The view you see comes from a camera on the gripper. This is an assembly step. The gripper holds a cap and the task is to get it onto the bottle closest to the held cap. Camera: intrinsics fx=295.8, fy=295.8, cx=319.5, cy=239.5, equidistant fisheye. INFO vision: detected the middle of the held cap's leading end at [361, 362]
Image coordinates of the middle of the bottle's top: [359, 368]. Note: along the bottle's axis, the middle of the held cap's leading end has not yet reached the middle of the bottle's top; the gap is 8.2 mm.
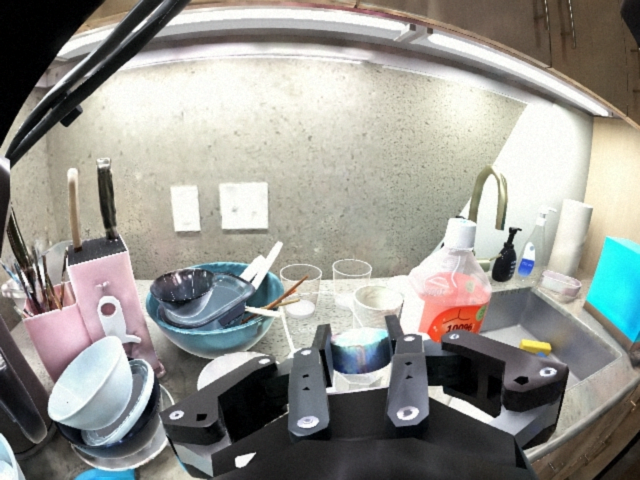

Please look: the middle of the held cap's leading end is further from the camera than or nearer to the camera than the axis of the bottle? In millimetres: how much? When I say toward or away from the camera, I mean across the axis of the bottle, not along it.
3 mm nearer
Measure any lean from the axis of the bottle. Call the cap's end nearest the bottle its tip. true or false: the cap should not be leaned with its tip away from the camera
false
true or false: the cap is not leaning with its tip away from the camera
true
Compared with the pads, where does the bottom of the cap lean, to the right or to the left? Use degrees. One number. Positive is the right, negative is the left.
-1
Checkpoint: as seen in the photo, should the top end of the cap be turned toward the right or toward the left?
right
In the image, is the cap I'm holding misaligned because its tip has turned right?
Yes
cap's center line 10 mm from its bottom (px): [359, 345]
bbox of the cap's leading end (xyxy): [331, 351, 391, 374]
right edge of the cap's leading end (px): [392, 358]
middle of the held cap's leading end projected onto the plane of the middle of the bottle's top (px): [360, 372]
